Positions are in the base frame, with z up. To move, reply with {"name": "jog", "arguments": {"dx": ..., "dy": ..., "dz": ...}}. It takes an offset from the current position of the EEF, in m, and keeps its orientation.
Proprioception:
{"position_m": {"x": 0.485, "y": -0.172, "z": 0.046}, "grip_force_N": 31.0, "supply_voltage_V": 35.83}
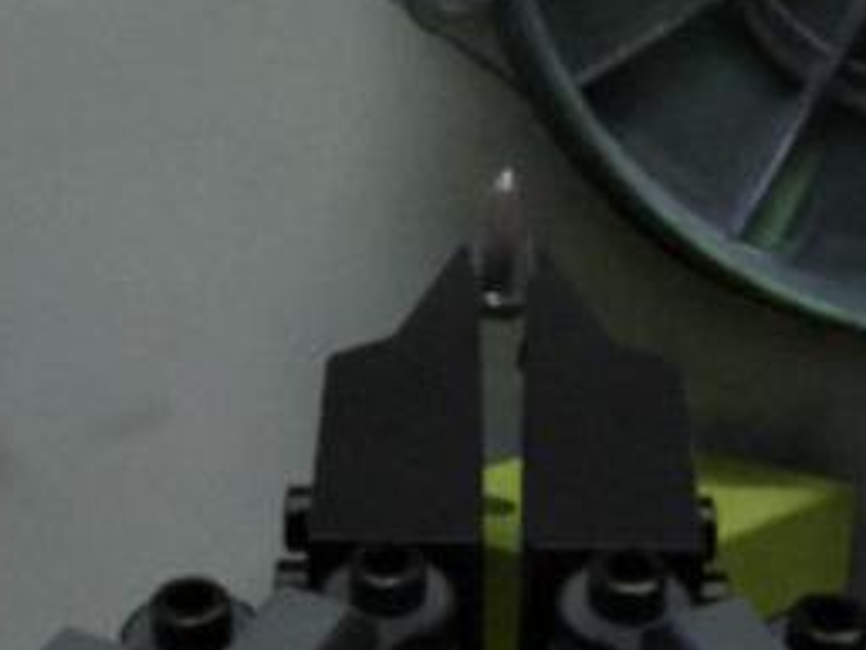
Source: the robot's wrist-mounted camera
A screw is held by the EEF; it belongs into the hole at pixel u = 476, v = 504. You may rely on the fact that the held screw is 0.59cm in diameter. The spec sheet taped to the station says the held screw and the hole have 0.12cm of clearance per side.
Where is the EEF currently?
{"x": 0.485, "y": -0.172, "z": 0.046}
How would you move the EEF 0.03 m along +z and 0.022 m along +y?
{"name": "jog", "arguments": {"dx": 0.000, "dy": 0.022, "dz": 0.030}}
